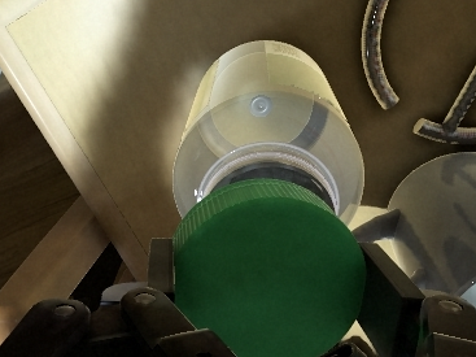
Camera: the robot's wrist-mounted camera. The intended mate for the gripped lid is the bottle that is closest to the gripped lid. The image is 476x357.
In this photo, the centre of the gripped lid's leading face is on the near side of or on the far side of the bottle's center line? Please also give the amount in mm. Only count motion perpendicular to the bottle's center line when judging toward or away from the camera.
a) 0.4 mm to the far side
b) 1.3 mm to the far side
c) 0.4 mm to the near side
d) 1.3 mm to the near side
b
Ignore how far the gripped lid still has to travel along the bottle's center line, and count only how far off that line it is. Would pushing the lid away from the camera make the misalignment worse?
Yes
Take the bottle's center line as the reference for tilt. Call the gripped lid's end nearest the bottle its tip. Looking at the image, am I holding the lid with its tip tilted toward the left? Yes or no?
Yes
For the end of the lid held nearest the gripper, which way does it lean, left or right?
right
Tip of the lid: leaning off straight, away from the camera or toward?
Away
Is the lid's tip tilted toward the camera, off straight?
No.
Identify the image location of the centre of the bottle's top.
(267, 222)
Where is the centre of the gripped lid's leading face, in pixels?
(256, 264)
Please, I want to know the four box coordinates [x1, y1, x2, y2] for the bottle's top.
[201, 161, 335, 277]
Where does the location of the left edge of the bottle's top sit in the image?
(200, 224)
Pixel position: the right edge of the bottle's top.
(336, 220)
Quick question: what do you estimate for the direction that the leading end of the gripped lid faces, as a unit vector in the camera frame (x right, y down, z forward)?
[0.02, -0.35, 0.94]
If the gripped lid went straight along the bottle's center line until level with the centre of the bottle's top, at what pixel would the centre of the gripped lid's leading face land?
(256, 226)
